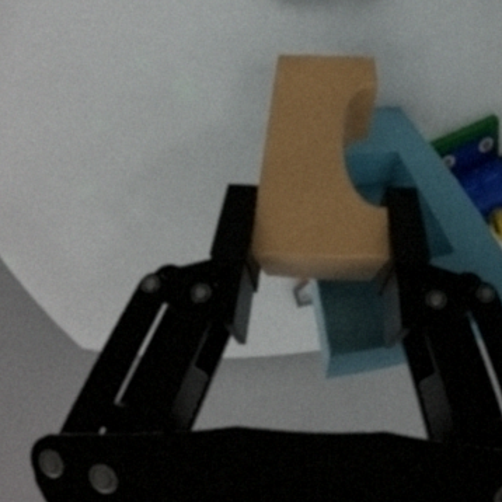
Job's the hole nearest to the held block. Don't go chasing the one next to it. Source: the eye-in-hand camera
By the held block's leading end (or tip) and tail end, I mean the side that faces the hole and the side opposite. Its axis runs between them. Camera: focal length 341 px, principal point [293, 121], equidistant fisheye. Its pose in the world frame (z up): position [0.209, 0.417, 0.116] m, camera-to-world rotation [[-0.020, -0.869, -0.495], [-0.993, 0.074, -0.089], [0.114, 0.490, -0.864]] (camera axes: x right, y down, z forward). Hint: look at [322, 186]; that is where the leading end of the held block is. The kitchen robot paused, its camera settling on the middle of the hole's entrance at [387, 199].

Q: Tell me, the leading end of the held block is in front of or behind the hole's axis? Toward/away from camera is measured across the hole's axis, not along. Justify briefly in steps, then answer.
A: Leading end at [322, 186], hole at [387, 199]
Gap along the axis ≈ 15.6 mm
Pushed straight in, it lands at [320, 220]
Its miss has a component of 28.9 px toward the viewer
Scale that way ≈ 1.93 px/mm
Offset = 28.9 / 1.93 = 15.0 mm
Answer: In front

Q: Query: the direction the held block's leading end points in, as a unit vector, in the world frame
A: [-0.91, -0.08, -0.40]

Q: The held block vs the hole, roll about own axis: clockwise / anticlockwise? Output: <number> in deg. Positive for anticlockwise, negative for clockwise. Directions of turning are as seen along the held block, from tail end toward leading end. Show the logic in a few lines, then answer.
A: Across its leading end, its midline runs from [276, 184] to [368, 188]
Matched to the hole, that would run from [276, 192] to [367, 180]
So it's rolled about 11° clockwise
Answer: -11

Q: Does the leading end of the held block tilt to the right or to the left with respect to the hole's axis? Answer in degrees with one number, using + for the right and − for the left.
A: -3

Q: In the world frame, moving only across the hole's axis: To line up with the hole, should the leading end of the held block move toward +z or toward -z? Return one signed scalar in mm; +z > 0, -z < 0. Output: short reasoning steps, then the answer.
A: Move to the right ≈ 22.5 mm, along [0.00, -0.94, 0.34]
Move away from the viewer ≈ 15.0 mm, along [0.00, -0.34, -0.94]
z: 22.5 × 0.34 + 15.0 × -0.94 = -6.4 mm
Answer: -6.4

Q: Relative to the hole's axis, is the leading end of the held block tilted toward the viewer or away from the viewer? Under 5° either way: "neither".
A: Away

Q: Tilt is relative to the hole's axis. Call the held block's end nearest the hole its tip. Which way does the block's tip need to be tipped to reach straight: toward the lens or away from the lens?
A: Toward the lens, by 24°.

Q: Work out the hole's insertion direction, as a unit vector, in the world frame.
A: [-1.00, 0.00, 0.00]

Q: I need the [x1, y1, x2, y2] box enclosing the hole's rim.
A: [332, 151, 455, 270]

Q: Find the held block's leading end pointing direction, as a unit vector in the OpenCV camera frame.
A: [0.06, 0.59, 0.81]

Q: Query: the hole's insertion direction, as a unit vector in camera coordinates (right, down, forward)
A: [0.02, 0.87, 0.49]

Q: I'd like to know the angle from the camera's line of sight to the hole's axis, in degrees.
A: 48°

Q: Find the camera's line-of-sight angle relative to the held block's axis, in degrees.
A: 25°

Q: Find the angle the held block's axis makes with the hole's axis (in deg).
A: 24°
